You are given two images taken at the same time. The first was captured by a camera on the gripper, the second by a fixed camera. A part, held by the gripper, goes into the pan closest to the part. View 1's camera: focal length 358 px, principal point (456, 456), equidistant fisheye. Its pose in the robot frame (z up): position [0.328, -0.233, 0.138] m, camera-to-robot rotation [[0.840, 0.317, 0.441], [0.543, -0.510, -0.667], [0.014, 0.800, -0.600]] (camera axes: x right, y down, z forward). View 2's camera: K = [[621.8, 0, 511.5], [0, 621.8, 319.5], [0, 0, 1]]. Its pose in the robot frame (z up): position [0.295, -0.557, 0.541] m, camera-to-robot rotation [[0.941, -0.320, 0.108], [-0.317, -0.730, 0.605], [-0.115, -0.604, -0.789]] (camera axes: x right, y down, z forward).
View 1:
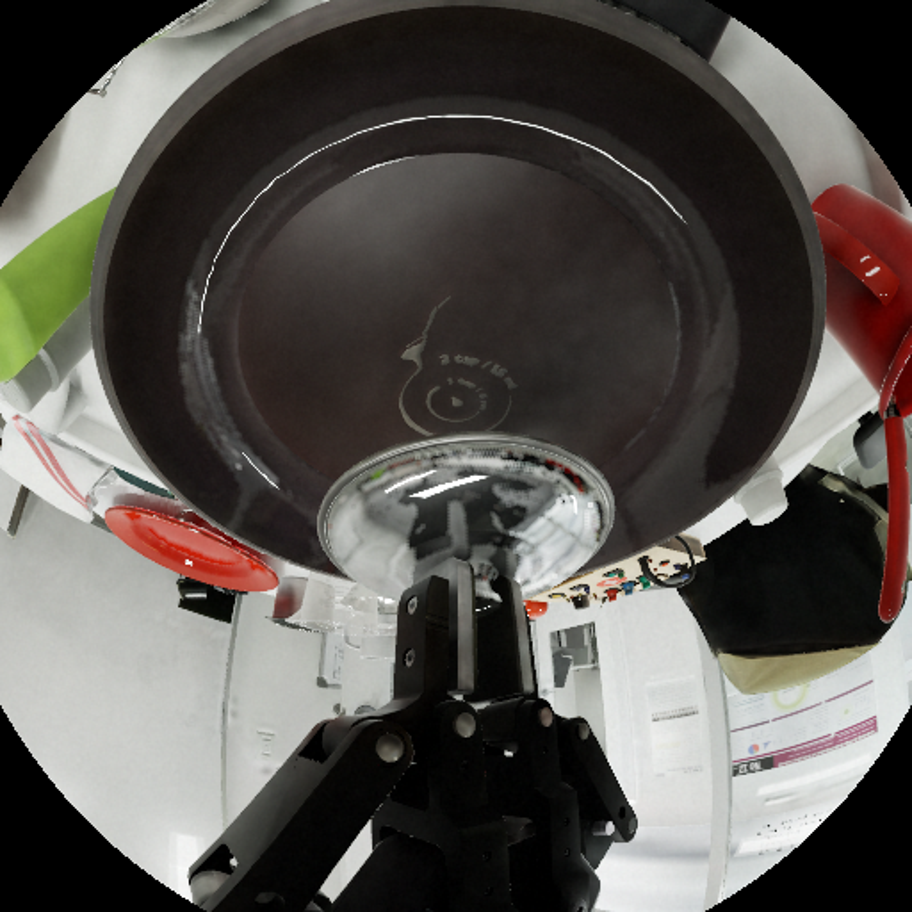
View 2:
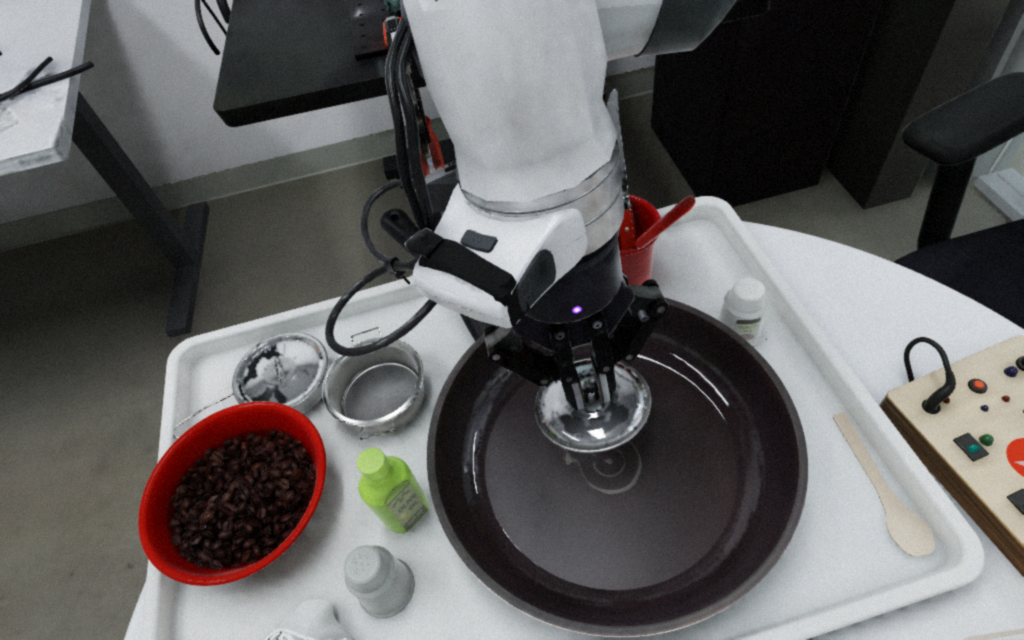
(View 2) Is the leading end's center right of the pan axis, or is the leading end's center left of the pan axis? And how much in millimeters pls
12.6 mm left

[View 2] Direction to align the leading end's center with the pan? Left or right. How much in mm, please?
12.6 mm right

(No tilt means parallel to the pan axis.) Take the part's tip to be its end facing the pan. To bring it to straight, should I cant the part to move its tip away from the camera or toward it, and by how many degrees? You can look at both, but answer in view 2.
Tip away from the camera, 7°

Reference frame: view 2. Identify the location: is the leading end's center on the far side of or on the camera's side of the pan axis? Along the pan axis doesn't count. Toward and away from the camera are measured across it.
far side

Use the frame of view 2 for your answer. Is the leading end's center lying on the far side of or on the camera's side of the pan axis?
far side

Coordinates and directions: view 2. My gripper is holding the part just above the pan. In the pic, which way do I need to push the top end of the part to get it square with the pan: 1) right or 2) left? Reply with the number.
1

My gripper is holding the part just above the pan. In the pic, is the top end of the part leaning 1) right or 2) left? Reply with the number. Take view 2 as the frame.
2
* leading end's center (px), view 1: (468, 543)
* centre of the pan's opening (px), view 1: (463, 486)
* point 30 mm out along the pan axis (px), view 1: (465, 556)
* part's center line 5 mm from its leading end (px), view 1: (469, 556)
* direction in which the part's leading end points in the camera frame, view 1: [-0.04, -0.69, 0.72]
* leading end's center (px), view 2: (592, 403)
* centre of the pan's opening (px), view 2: (607, 431)
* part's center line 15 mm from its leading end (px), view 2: (589, 392)
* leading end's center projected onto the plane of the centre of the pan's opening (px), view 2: (592, 421)
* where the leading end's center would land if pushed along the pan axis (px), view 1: (465, 464)
